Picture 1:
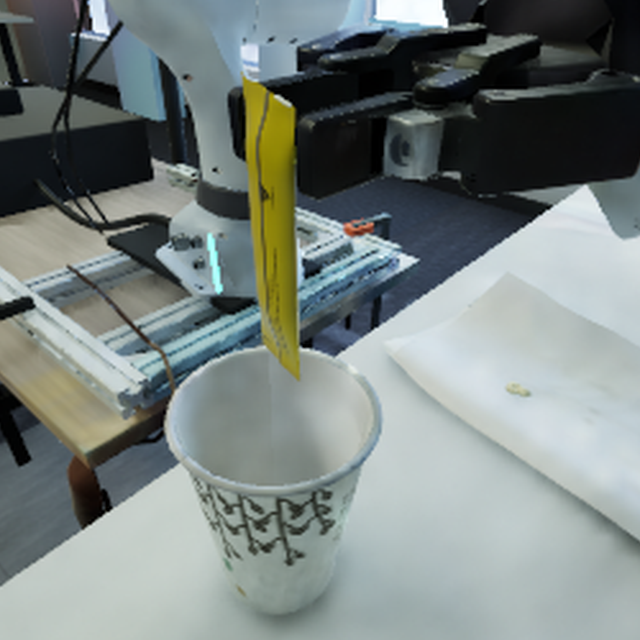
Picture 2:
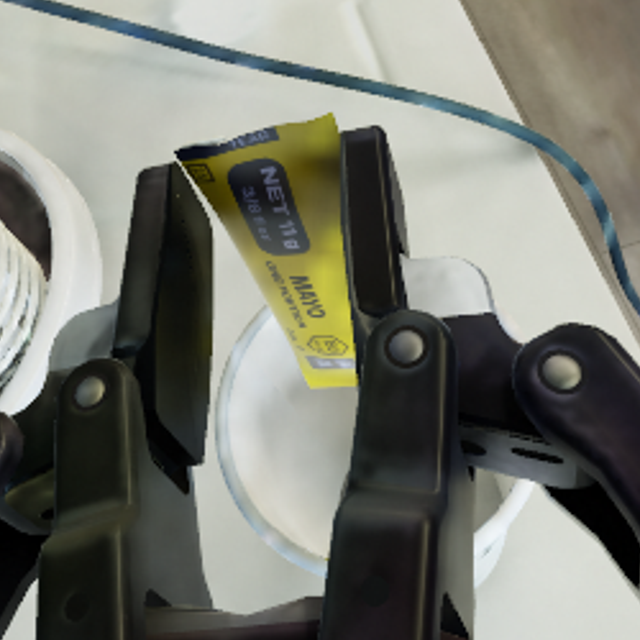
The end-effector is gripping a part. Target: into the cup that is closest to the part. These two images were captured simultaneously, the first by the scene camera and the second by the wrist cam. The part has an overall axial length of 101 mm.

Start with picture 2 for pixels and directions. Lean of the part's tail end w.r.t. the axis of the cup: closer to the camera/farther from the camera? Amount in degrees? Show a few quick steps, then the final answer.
Leading end at (367, 384)
50 mm back along its center line: (320, 280)
If it were straight, that would be at (327, 291)
The difference has a component of 12.4 px farther from the camera
At about 4.27 px/mm, that's 12.4 / 4.27 = 2.9 mm
Its tail end leans asin(2.9 / 50) = 3° that way, so its leading end points closer to the camera
Answer: 3° farther

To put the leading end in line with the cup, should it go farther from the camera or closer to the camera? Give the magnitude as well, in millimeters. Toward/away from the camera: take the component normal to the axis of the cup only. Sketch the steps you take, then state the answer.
Picture 2: leading end at (367, 384), cup at (372, 402)
Picture 1: leading end at (280, 362), cup at (276, 408)
Let g be the gap along the axis, d the offset away from picture 2's camera, and s the offset to the right in picture 2
s ≈ 0.7 mm
In picture 2 it looks 4.2 mm out along the axis: 0.38 g + 0.92 d = 4.2
In picture 1 it looks 18.0 mm out along the axis: 0.74 g - 0.52 d + 0.42 s = 18.0
Solving: g = 21.0 mm, d = -4.1 mm
Answer: 4.1 mm farther
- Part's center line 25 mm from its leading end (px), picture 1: (277, 311)
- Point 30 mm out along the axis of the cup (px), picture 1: (274, 349)
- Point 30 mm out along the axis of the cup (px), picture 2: (352, 356)
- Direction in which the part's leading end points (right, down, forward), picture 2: [0.29, 0.63, 0.72]
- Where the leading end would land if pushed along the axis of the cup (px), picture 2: (381, 415)
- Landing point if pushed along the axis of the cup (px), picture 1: (280, 402)

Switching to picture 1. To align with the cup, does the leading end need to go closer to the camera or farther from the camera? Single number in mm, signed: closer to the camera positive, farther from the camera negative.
3.7

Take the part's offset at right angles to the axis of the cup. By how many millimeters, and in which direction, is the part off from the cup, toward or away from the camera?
3.7 mm away from the camera
